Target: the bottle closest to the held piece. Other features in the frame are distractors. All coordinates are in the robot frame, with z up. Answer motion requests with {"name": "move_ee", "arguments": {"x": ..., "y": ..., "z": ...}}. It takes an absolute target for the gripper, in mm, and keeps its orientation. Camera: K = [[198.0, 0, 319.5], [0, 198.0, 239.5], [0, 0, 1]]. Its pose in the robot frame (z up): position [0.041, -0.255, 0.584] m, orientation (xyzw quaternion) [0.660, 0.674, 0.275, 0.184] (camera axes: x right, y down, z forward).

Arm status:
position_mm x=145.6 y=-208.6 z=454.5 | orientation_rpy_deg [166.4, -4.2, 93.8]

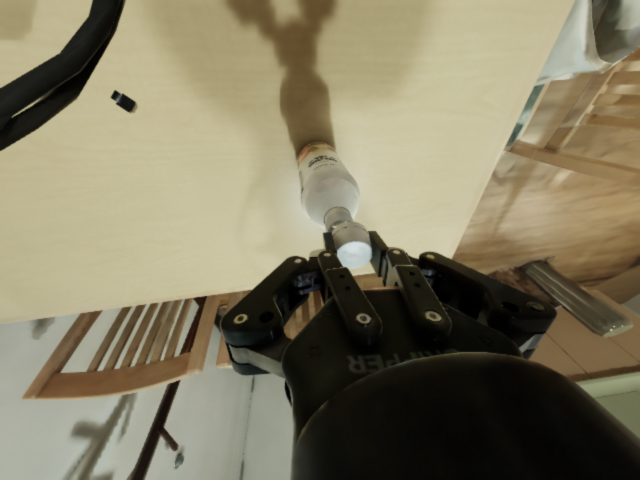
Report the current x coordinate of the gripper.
145.6
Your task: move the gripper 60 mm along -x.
{"name": "move_ee", "arguments": {"x": 85.6, "y": -208.6, "z": 454.5}}
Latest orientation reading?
[166.4, -4.2, 93.8]
